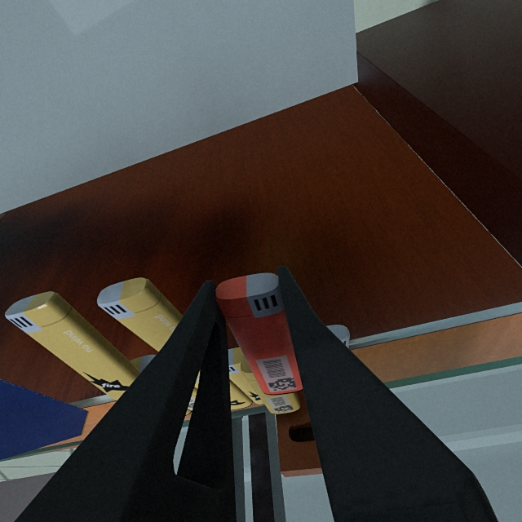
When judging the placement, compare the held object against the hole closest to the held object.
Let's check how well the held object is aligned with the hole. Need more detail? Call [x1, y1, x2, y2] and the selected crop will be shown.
[180, 250, 390, 460]
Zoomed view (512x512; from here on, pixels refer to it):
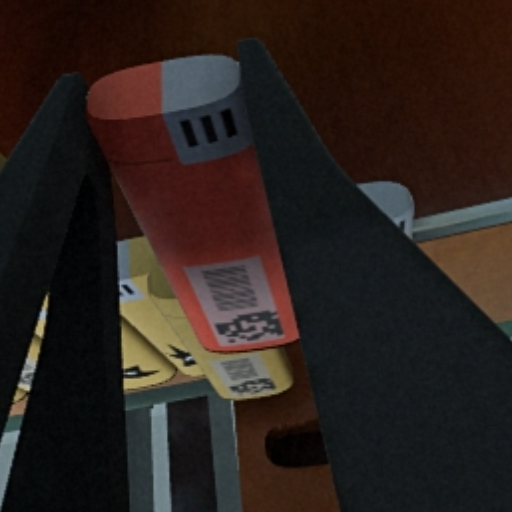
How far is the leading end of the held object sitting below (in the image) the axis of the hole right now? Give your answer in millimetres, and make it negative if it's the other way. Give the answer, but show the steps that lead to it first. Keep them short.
Leading end at (253, 326), hole at (307, 443)
Gap along the axis ≈ 84.9 mm
Pushed straight in, it lands at (290, 424)
Its miss has a component of 19.2 px up in the image
Scale that way ≈ 3.7 px/mm
Offset = 19.2 / 3.7 = 5.2 mm
Answer: -5.2
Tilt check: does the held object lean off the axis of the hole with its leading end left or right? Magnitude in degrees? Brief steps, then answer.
Leading end at (253, 326)
50 mm back along its center line: (206, 201)
If it were straight, that would be at (213, 223)
The difference has a component of 7.6 px left
At about 5.7 px/mm, that's 7.6 / 5.7 = 1.3 mm
Its rear end leans asin(1.3 / 50) = 1° that way, so its leading end points right
Answer: right, 1°
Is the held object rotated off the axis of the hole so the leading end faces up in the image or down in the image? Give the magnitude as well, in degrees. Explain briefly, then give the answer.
Leading end at (253, 326)
50 mm back along its center line: (206, 201)
If it were straight, that would be at (213, 223)
The difference has a component of 22.8 px up in the image
At about 5.28 px/mm, that's 22.8 / 5.28 = 4.3 mm
Its rear end leans asin(4.3 / 50) = 5° that way, so its leading end points down in the image
Answer: down, 5°
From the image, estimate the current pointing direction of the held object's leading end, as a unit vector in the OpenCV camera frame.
[0.22, 0.72, 0.66]
